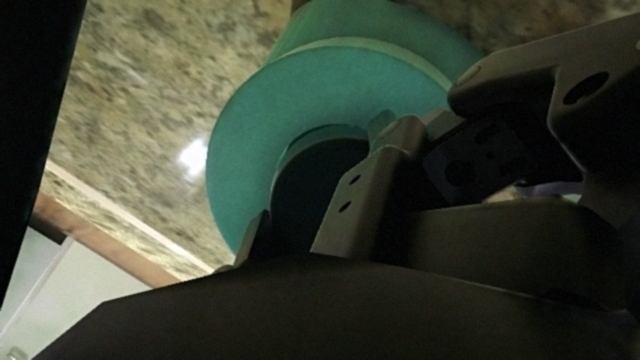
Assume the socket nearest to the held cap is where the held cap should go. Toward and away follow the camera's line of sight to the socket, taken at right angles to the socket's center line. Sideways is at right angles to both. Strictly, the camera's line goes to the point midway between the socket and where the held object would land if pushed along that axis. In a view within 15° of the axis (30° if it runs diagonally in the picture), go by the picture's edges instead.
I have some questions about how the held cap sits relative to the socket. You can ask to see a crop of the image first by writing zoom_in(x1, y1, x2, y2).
zoom_in(240, 0, 520, 280)
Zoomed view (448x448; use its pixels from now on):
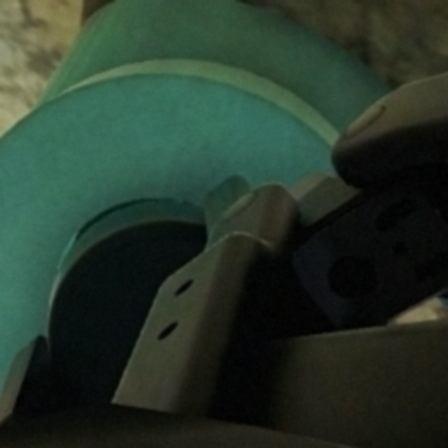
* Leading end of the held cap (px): (162, 308)
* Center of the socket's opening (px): (160, 304)
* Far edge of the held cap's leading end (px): (123, 403)
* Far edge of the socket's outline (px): (121, 394)
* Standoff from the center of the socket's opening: 8.3 mm
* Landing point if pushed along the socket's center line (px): (169, 293)
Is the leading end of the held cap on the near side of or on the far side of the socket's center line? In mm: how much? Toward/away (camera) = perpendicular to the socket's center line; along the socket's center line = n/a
Near side, 2.9 mm
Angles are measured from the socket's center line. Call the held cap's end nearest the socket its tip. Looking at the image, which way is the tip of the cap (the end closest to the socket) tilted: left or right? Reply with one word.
left
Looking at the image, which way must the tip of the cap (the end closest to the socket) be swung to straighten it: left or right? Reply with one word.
right
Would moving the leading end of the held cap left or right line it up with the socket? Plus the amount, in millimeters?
Left, 0.6 mm
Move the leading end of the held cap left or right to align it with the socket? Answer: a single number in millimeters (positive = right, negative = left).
-0.6
